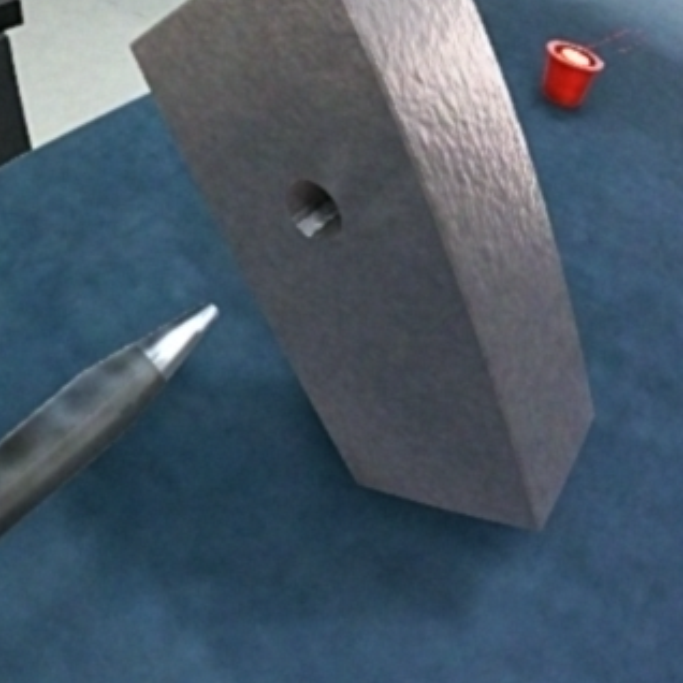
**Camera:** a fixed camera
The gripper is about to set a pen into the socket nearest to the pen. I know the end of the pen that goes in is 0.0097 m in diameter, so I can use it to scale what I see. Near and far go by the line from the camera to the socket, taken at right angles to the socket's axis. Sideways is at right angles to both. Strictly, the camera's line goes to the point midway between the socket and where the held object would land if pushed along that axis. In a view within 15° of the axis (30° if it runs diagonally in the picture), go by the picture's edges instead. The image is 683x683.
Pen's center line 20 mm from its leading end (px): (107, 399)
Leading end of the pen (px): (212, 308)
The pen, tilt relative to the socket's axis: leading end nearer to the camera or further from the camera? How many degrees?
6° nearer
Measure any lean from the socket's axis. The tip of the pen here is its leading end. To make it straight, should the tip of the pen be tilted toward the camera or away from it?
The tip should be tilted 6° away from the camera.
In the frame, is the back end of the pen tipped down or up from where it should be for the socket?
down
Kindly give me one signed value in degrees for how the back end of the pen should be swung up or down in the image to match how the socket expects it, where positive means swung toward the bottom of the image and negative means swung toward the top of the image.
-2°
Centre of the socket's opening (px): (312, 211)
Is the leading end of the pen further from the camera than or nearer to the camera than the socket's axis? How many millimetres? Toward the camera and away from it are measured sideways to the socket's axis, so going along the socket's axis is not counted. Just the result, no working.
8.7 mm further
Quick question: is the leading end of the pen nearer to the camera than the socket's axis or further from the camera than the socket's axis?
Further
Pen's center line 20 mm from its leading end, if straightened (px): (105, 393)
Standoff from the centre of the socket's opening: 18.8 mm
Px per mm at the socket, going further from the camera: 4.2
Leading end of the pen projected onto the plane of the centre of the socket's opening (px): (294, 242)
